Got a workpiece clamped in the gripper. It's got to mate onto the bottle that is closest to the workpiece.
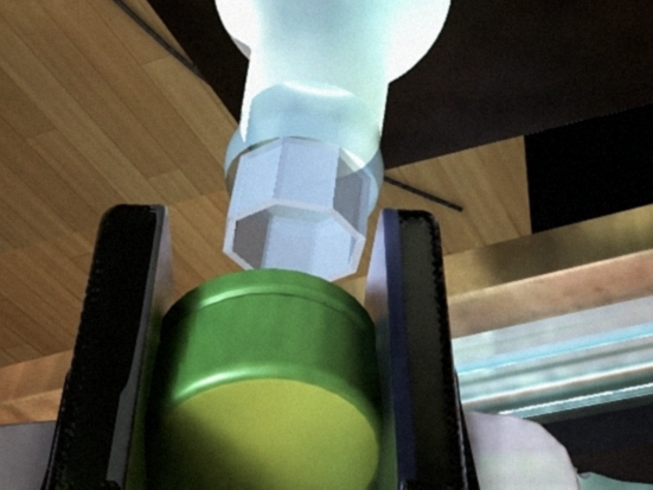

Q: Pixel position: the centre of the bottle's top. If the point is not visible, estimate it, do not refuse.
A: (293, 245)
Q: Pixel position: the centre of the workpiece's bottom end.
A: (267, 355)
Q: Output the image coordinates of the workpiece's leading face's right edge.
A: (378, 362)
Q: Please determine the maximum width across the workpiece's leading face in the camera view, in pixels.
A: 228
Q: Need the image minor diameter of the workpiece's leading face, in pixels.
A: 165
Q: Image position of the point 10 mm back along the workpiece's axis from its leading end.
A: (265, 418)
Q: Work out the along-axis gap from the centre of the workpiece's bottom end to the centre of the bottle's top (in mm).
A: 26.8
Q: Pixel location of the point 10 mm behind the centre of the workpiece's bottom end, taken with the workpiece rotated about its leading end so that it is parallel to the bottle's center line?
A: (255, 431)
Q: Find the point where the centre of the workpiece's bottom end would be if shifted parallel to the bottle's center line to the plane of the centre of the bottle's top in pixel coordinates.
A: (293, 190)
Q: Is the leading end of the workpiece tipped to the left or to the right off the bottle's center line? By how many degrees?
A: 5.1 degrees left
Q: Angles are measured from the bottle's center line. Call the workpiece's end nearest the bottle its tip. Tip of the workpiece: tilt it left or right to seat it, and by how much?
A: Right by 5.1°
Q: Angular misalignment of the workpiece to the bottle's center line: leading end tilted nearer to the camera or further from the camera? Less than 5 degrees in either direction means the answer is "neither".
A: Further
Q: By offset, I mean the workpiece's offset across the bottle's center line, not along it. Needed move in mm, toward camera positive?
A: -12.7 mm
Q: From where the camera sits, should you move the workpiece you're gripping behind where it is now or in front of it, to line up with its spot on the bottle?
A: Behind
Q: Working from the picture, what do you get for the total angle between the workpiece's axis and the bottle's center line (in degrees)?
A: 16.0
